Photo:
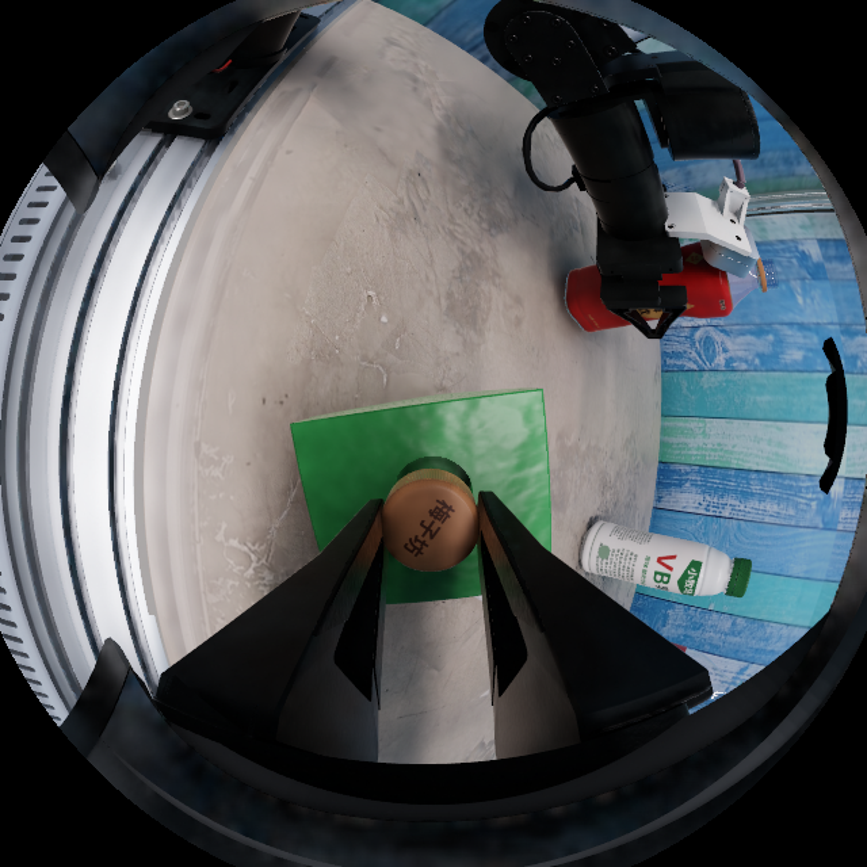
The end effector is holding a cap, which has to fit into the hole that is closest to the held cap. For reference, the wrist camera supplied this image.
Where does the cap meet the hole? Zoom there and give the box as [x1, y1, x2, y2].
[340, 380, 540, 580]
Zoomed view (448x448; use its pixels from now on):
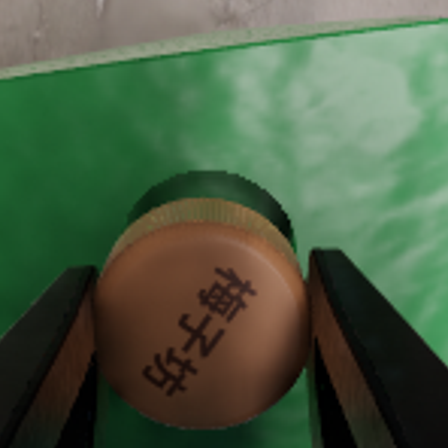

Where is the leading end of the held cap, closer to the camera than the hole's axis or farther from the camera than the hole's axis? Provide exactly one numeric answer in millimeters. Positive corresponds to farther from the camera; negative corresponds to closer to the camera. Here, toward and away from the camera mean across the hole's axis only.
-2.3

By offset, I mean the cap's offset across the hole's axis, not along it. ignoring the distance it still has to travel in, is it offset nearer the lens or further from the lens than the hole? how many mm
nearer the lens, 2.3 mm
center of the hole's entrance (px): (207, 258)
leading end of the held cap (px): (202, 297)
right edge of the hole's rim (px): (296, 262)
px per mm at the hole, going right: 5.6
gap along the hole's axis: 23.8 mm
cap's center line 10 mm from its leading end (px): (201, 321)
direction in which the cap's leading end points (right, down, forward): [0.01, -0.09, 1.00]

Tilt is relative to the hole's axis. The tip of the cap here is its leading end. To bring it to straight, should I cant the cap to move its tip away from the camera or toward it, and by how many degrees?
Tip toward the camera, 3.6°

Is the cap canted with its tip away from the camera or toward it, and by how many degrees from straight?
Tip away from the camera, 3.6°
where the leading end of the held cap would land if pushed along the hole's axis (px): (205, 246)
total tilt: 3.6°
